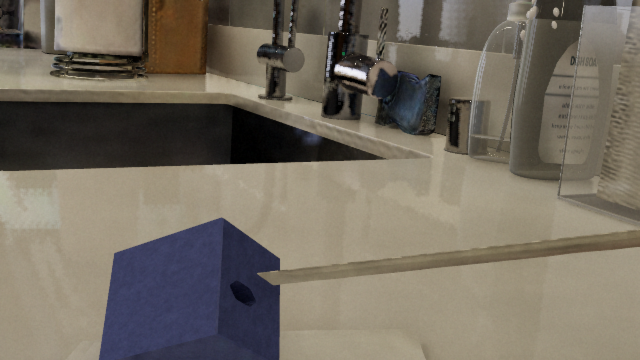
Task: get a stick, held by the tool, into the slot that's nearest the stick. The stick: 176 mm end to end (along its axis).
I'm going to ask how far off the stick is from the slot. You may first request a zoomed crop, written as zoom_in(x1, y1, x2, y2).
zoom_in(190, 180, 370, 360)
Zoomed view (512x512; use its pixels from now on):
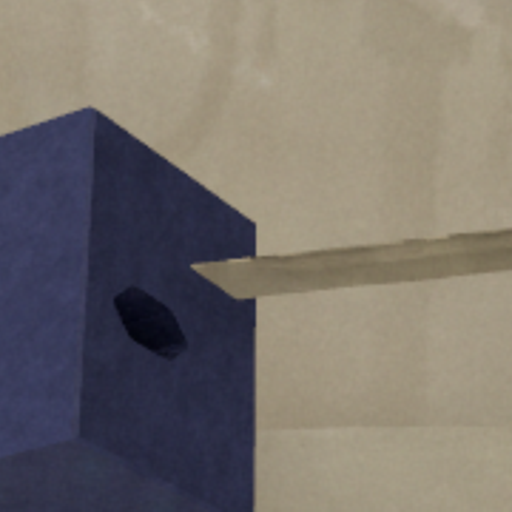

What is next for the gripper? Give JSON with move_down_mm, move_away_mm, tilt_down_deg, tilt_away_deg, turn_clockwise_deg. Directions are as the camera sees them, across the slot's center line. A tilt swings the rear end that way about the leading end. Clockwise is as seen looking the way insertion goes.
{"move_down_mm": 2.2, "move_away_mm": 0.6, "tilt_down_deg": -8, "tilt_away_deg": 2, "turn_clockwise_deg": 0}

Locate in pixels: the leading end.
(214, 282)

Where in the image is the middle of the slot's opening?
(151, 323)

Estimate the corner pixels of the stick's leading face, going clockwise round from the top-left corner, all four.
(191, 264), (236, 297), (236, 300), (190, 267)

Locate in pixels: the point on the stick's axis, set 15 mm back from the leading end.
(349, 267)

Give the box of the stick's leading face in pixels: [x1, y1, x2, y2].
[190, 264, 236, 300]

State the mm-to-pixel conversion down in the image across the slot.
10.2

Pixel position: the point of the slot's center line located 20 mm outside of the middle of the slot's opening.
(325, 275)

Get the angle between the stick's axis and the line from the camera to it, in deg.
58 degrees

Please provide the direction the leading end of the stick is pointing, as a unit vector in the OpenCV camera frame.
[-0.88, 0.15, 0.45]

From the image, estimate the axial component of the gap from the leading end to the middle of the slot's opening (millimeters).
8.4 mm

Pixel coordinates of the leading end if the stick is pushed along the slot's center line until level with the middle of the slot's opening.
(142, 302)
